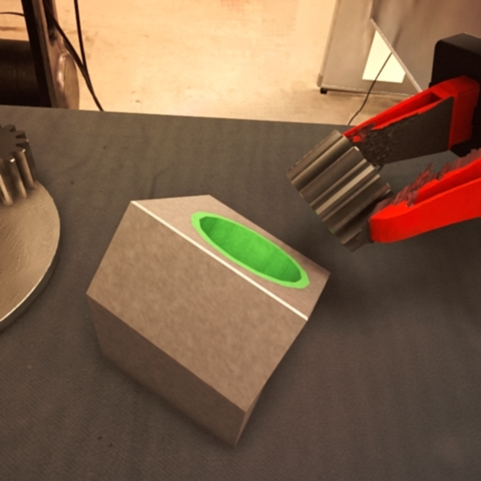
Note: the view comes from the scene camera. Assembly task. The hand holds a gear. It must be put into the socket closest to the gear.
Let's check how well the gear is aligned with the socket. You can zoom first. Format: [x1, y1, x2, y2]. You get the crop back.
[180, 100, 450, 370]
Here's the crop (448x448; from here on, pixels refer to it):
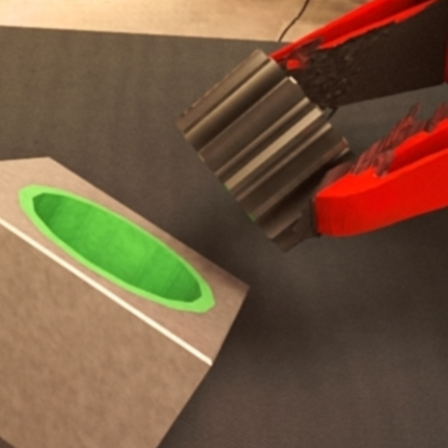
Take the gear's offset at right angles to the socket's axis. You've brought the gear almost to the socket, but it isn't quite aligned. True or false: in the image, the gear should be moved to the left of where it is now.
True
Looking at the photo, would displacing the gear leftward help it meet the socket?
Yes
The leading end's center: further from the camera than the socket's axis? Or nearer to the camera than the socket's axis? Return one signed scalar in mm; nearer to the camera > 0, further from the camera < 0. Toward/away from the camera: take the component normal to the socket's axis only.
-20.7
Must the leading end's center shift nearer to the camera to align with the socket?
yes
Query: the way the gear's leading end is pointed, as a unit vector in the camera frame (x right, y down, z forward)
[-0.74, 0.63, 0.23]
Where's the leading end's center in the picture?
[230, 186]
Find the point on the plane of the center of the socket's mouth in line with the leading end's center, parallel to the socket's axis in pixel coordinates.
[184, 259]
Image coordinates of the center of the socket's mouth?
[118, 244]
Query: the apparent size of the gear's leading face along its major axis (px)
172
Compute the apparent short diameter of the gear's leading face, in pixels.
9
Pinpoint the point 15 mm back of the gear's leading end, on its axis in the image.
[278, 146]
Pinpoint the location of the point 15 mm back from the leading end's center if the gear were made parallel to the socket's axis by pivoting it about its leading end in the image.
[263, 133]
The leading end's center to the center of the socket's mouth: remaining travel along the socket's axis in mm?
21.6 mm
